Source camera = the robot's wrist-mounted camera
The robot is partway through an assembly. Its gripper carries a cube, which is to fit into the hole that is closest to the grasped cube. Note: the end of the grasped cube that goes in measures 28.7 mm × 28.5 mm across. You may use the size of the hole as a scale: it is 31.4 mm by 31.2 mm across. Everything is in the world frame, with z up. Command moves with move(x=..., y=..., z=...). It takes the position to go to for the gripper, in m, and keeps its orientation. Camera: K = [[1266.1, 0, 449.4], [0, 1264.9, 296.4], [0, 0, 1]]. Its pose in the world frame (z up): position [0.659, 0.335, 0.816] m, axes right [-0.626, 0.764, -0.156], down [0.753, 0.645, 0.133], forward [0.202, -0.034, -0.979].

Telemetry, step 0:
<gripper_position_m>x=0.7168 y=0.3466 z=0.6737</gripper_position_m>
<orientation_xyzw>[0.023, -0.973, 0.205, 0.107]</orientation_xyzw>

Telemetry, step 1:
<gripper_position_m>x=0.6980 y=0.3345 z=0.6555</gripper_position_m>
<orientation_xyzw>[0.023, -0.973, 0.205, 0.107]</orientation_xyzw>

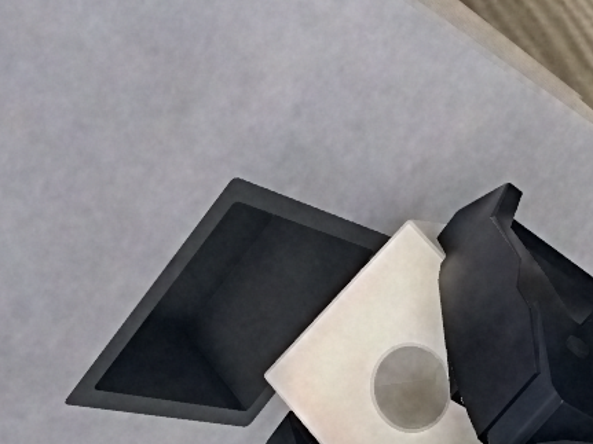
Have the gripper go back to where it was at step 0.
move(x=0.7168, y=0.3466, z=0.6737)
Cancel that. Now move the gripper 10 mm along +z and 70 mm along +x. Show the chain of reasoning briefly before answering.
Now at x=0.6980 y=0.3345 z=0.6555
Move by x=0.0700 y=0.0000 z=0.0100
x: 0.6980 + 0.0700 = 0.7680
y: 0.3345 + 0.0000 = 0.3345
z: 0.6555 + 0.0100 = 0.6655
Answer: move(x=0.7680, y=0.3345, z=0.6655)
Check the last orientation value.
[0.023, -0.973, 0.205, 0.107]
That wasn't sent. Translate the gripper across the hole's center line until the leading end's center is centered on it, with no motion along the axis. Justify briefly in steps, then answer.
Now at x=0.6980 y=0.3345 z=0.6555
Move by x=0.0148 y=-0.0029 z=0.0056
x: 0.6980 + 0.0148 = 0.7128
y: 0.3345 - 0.0029 = 0.3316
z: 0.6555 + 0.0056 = 0.6611
Answer: move(x=0.7128, y=0.3316, z=0.6611)
